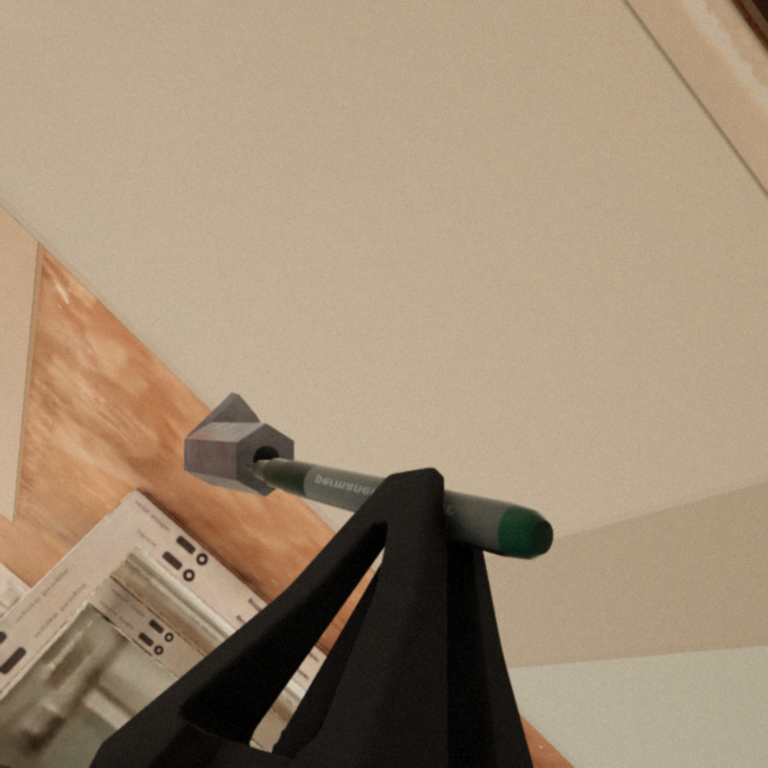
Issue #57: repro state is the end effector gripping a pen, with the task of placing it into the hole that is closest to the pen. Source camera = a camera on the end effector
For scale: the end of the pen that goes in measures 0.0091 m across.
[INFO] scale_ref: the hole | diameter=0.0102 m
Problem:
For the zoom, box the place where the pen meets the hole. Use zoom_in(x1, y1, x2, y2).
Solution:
zoom_in(170, 400, 320, 550)
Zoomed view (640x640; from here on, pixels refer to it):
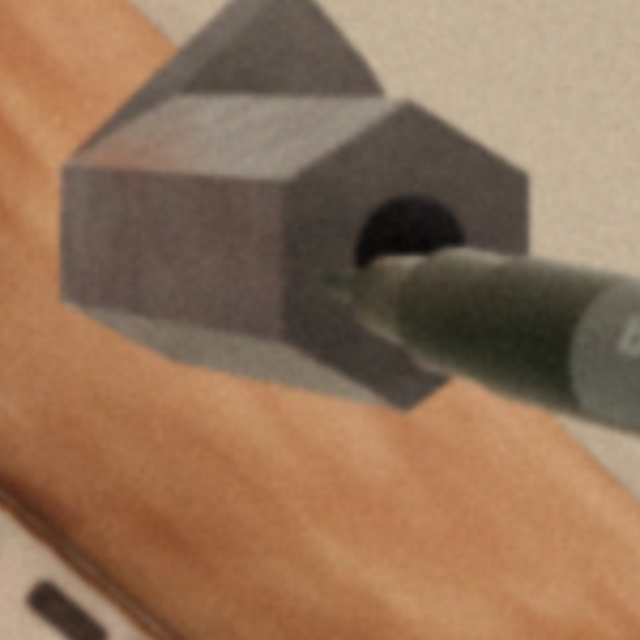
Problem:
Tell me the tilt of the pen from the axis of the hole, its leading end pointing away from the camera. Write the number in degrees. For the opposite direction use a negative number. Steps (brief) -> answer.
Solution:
If it were straight, the pen would be seen about 25° from end-on
It's seen about 24° from end-on
Its rear end leans 25 - 24 = 1° toward the camera, so its leading end points away from the camera
Final answer: 1
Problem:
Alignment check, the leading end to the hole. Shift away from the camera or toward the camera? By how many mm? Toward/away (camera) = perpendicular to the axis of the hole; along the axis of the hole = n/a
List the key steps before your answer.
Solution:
Leading end at x=324, y=279, hole at x=411, y=255
Gap along the axis ≈ 4.4 mm
Pushed straight in, it lands at x=301, y=276
Its miss has a component of 105.5 px toward the camera
Scale that way ≈ 11.02 px/mm
Offset = 105.5 / 11.02 = 9.6 mm
Final answer: away, 9.6 mm
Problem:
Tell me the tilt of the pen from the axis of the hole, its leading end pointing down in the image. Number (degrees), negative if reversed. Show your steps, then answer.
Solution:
Leading end at x=324, y=279
30 mm back along its center line: x=497, y=321
If it were straight, that would be at x=507, y=304
The difference has a component of 17.8 px down in the image
At about 14.19 px/mm, that's 17.8 / 14.19 = 1.3 mm
Its rear end leans asin(1.3 / 30) = 2° that way, so its leading end points up in the image
Final answer: -2
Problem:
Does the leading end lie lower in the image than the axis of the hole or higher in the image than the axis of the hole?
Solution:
lower
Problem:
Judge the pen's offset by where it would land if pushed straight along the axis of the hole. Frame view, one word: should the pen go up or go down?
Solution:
up
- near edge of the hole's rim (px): x=355, y=248
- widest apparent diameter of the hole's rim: 124 px
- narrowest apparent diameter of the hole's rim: 110 px
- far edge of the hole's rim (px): x=465, y=262
